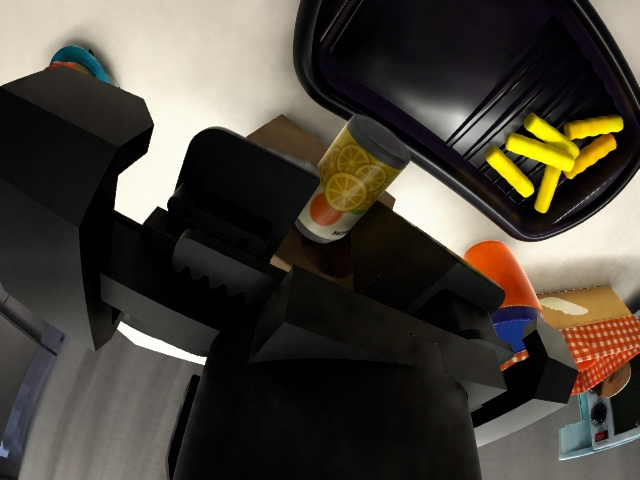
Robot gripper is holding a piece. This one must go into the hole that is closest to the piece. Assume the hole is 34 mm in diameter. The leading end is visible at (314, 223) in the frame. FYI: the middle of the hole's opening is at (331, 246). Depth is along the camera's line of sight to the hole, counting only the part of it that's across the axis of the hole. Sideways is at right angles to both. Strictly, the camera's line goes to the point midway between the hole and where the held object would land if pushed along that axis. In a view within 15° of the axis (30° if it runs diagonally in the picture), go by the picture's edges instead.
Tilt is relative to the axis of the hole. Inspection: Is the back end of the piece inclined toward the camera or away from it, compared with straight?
The back end is inclined 5° away from the camera.
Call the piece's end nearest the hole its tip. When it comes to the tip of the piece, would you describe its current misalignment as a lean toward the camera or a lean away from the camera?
Toward
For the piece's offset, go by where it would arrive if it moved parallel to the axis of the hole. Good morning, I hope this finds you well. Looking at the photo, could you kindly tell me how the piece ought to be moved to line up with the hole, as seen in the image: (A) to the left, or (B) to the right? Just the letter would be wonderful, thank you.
B
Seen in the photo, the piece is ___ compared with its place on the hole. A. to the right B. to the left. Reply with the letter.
B
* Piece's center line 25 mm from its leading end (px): (343, 186)
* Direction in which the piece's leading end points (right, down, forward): [-0.50, 0.59, 0.63]
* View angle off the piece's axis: 53°
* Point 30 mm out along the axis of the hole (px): (367, 210)
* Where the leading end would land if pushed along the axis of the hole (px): (307, 231)
